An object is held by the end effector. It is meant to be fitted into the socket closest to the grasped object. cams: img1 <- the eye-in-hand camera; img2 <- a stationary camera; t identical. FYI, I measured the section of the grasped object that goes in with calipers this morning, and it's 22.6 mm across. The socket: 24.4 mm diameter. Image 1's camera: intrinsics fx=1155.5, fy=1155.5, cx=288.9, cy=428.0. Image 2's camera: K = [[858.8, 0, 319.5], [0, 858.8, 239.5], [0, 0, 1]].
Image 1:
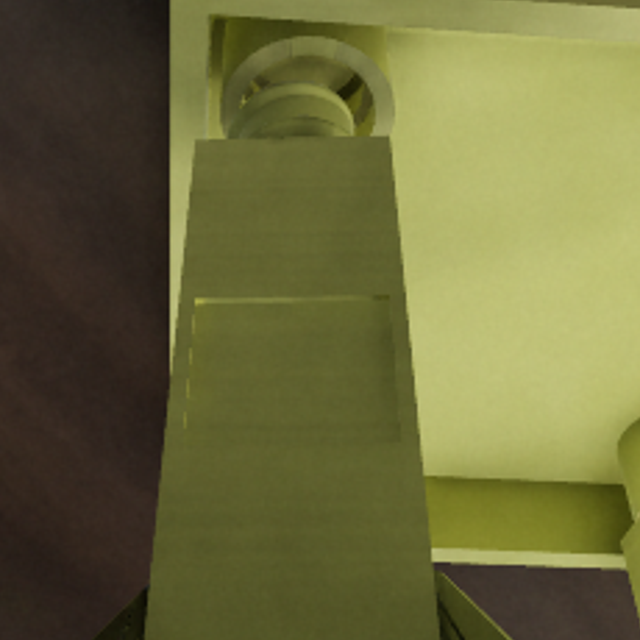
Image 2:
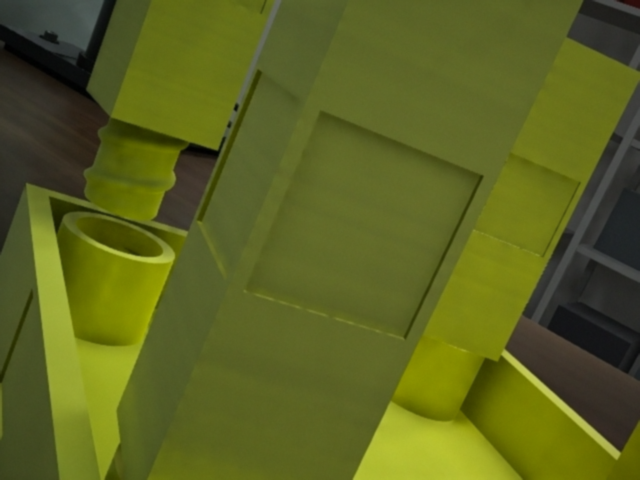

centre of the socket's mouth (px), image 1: (307, 116)
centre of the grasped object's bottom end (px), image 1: (295, 128)
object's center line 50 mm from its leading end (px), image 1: (296, 318)
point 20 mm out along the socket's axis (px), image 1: (310, 182)
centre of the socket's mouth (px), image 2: (120, 236)
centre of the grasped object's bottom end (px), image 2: (120, 205)
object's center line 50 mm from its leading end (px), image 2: (182, 32)
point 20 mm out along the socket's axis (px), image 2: (145, 170)
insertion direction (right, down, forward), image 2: [-0.39, 0.89, 0.21]
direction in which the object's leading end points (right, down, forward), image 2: [-0.38, 0.90, 0.21]
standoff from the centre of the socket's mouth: 8 mm
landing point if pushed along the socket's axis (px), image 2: (110, 231)
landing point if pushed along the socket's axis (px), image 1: (295, 103)
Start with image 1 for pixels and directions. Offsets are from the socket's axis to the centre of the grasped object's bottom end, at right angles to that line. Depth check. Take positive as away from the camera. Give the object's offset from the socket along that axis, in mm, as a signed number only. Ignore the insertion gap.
-3
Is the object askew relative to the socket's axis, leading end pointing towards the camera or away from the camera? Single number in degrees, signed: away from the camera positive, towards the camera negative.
1
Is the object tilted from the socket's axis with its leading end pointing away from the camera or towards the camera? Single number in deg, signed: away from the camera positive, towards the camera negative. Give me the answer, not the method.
1
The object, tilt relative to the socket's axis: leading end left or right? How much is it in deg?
right, 1°
